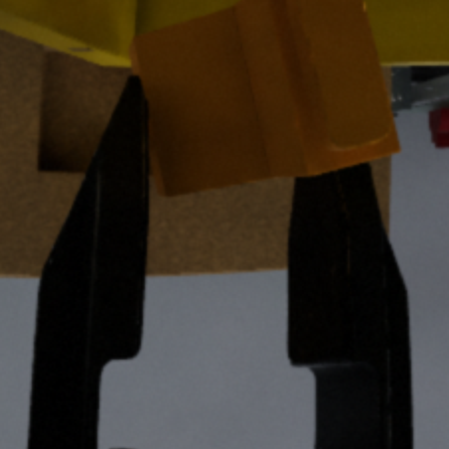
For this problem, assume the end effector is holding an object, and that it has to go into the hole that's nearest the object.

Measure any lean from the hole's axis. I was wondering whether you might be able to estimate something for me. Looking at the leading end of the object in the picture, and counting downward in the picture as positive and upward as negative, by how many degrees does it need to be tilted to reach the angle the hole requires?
-5°
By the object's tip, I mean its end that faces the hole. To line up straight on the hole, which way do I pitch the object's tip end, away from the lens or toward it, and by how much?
Toward the lens, 13°
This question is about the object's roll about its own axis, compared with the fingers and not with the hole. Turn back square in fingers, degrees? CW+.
+17°
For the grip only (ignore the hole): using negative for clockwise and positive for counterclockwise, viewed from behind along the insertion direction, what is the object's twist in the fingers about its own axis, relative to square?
17°
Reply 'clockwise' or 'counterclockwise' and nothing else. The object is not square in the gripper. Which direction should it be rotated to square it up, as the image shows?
clockwise
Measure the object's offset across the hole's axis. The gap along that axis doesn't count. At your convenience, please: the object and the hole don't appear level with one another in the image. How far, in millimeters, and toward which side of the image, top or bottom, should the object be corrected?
Toward the top, 1.1 mm
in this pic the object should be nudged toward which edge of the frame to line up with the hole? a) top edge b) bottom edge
a
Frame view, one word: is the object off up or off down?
down
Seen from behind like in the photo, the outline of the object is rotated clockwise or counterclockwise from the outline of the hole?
counterclockwise
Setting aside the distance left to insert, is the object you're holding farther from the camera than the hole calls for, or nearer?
Farther
